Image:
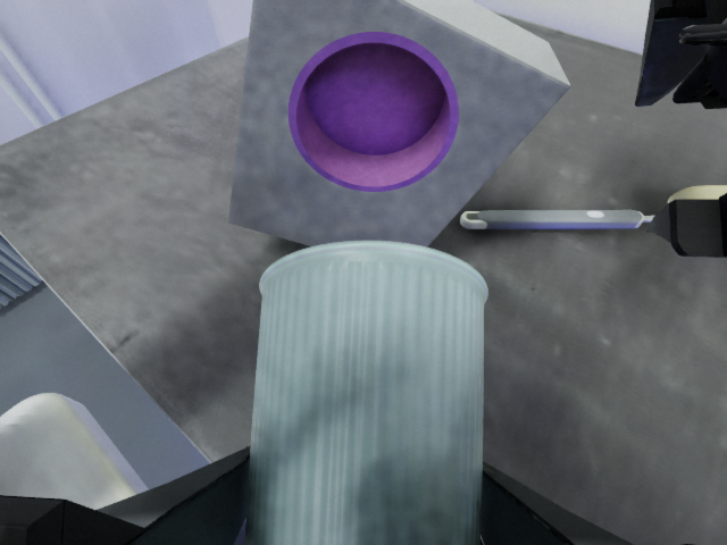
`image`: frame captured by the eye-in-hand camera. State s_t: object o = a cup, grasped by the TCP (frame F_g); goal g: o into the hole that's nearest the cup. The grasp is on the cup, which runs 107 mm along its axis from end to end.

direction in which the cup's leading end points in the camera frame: [0.05, -0.90, 0.44]
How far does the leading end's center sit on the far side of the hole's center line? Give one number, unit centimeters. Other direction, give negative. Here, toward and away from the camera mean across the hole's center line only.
0.0
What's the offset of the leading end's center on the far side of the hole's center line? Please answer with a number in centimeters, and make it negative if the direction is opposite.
0.0
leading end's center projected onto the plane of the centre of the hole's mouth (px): [380, 128]
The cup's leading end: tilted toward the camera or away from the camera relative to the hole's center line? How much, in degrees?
toward, 8.2°
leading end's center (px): [371, 296]
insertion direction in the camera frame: [0.06, -0.82, 0.57]
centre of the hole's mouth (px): [371, 127]
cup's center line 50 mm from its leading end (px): [364, 442]
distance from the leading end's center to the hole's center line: 0.5 cm
